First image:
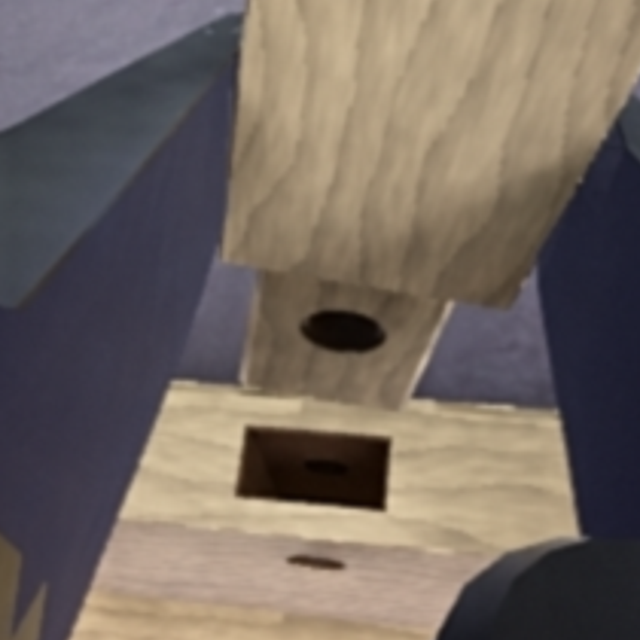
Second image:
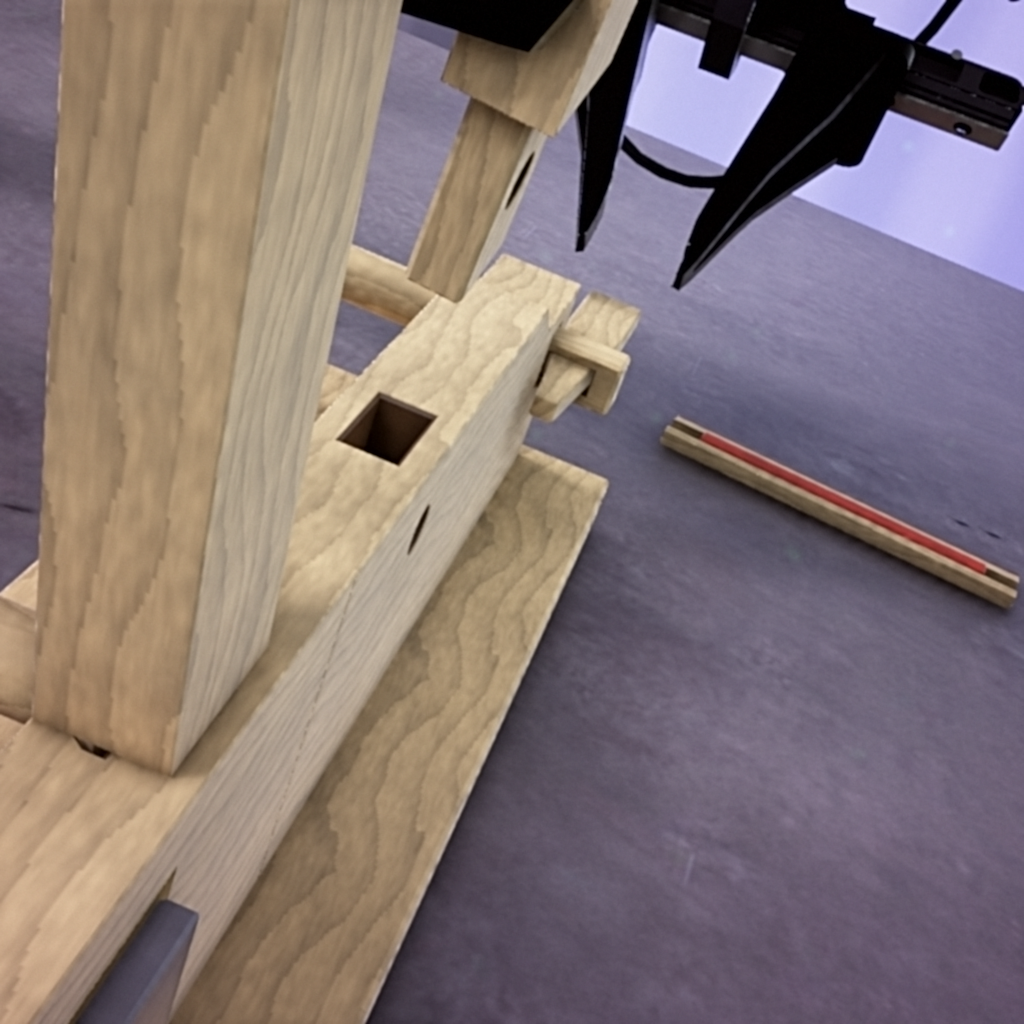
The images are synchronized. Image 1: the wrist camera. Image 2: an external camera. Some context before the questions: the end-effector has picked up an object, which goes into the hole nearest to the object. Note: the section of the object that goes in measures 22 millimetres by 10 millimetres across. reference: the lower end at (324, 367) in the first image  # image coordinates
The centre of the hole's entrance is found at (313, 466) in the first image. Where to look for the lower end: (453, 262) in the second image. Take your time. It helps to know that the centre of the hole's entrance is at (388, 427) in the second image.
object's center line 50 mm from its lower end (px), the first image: (395, 133)
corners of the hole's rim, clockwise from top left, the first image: (246, 426), (389, 438), (383, 509), (236, 495)
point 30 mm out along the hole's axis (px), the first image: (291, 397)
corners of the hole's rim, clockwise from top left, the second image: (380, 392), (436, 415), (398, 464), (337, 439)
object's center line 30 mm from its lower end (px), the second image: (515, 106)
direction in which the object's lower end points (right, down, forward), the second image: [-0.34, 0.68, 0.66]
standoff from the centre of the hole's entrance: 34.7 mm
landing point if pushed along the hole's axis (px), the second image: (394, 442)
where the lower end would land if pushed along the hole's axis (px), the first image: (344, 452)
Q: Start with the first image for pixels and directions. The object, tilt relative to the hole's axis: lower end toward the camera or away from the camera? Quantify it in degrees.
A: toward, 1 deg
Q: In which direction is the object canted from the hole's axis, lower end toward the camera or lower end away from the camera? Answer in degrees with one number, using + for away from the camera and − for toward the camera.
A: -1
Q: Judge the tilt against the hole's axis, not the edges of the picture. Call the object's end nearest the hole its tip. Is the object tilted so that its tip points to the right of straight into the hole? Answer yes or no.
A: no
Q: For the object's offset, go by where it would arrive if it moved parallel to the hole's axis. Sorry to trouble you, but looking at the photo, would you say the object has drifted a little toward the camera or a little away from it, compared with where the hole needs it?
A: away
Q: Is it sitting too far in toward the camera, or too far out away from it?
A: Too far out away from it
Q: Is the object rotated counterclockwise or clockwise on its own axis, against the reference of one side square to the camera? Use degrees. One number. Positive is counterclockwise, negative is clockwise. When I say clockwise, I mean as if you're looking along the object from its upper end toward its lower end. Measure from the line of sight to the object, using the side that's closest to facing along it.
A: +9
